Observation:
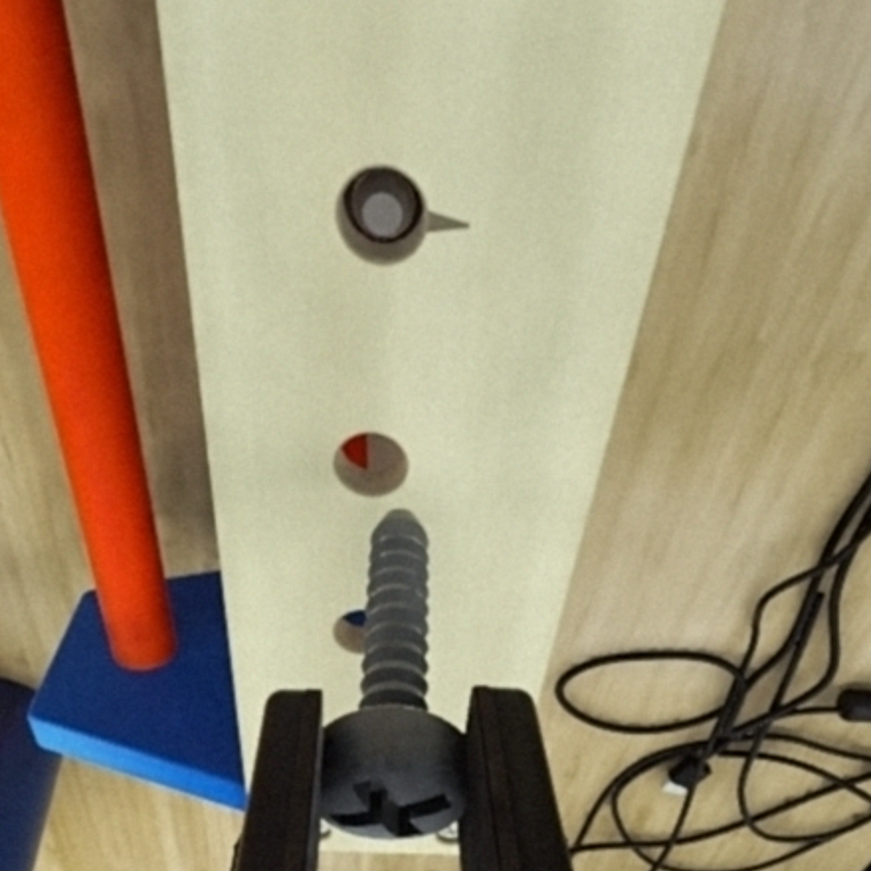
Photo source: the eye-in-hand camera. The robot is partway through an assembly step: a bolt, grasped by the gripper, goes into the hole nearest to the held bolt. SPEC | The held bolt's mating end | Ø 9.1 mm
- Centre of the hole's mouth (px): (371, 465)
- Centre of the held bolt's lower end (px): (400, 521)
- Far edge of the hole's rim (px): (370, 495)
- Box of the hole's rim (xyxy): [336, 434, 406, 495]
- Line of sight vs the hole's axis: 31°
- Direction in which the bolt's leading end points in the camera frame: [-0.01, -0.77, 0.63]
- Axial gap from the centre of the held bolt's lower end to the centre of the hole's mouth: 18.7 mm
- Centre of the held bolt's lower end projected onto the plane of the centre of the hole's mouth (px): (401, 458)

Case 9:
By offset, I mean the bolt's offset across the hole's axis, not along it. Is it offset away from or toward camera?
Toward

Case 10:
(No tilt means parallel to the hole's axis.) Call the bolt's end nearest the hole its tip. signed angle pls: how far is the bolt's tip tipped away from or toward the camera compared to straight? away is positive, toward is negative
-7°

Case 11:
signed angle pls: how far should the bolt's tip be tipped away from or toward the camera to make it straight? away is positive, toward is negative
+7°

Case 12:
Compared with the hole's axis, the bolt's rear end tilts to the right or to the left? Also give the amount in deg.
0°

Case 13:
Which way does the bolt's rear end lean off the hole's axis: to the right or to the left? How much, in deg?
0°
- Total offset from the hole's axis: 5.5 mm
